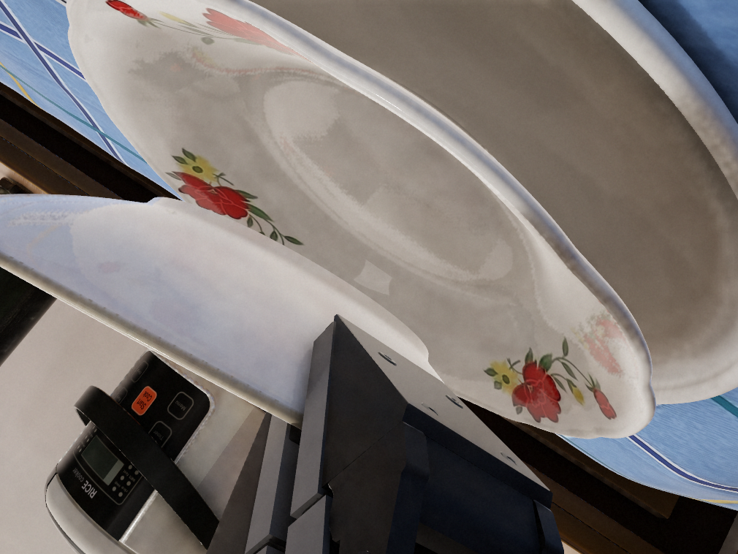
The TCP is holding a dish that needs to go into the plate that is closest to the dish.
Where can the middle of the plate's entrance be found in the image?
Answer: [338, 259]
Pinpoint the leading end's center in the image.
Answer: [290, 286]
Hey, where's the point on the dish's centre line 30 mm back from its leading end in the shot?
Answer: [240, 373]
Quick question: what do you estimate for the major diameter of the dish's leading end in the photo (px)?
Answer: 321 px
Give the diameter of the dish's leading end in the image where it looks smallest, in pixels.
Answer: 53 px
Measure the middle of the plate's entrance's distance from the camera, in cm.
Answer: 17.6 cm
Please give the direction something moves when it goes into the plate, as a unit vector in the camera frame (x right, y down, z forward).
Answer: [0.56, -0.79, 0.27]
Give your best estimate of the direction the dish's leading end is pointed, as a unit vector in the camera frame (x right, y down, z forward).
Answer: [0.46, -0.86, 0.23]
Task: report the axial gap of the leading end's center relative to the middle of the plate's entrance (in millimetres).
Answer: 11.6 mm
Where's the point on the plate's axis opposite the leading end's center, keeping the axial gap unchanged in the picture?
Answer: [315, 291]
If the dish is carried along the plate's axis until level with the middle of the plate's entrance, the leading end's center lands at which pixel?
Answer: [312, 256]
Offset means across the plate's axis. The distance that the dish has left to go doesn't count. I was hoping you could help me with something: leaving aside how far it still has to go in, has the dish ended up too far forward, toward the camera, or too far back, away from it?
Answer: back
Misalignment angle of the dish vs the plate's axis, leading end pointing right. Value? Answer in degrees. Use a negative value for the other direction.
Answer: -7
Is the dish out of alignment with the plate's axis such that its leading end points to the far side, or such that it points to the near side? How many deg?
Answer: Near side, 1°
